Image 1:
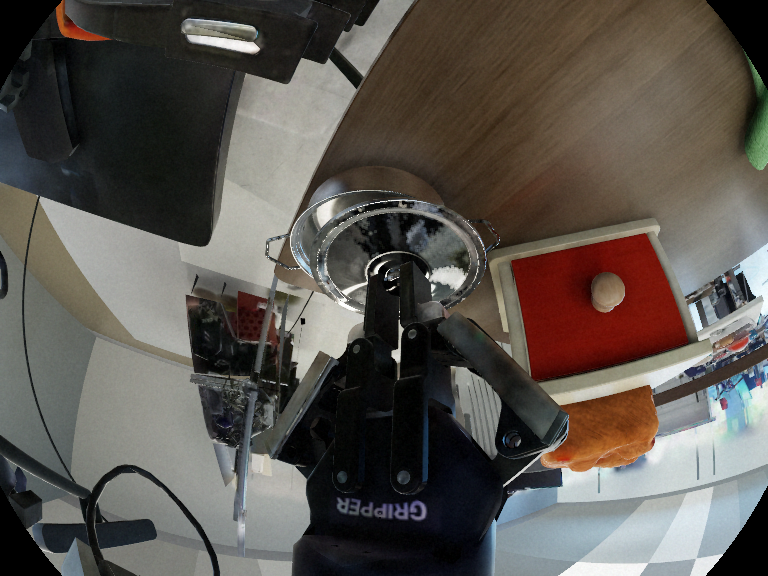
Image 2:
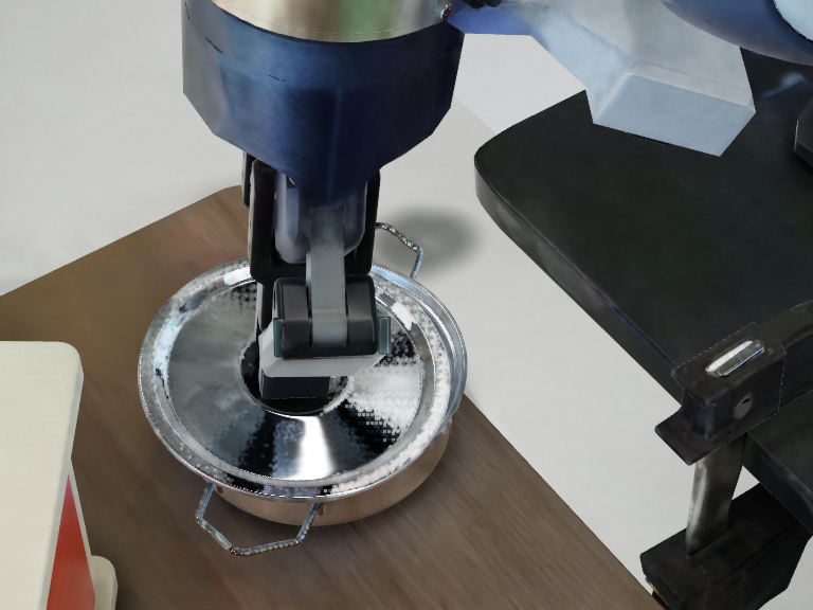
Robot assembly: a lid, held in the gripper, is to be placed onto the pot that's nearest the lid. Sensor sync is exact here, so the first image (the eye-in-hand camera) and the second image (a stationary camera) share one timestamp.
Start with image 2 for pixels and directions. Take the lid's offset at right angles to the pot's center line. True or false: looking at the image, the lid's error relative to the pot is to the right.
False
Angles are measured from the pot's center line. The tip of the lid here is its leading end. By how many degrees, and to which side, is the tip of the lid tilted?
6° to the left
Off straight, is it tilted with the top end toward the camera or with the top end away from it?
Top toward
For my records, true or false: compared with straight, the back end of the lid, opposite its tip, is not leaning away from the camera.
True
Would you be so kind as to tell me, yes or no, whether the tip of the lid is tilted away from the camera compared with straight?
Yes
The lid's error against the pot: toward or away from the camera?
Toward
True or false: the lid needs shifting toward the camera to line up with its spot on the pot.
False
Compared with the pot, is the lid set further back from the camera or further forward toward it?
Further forward
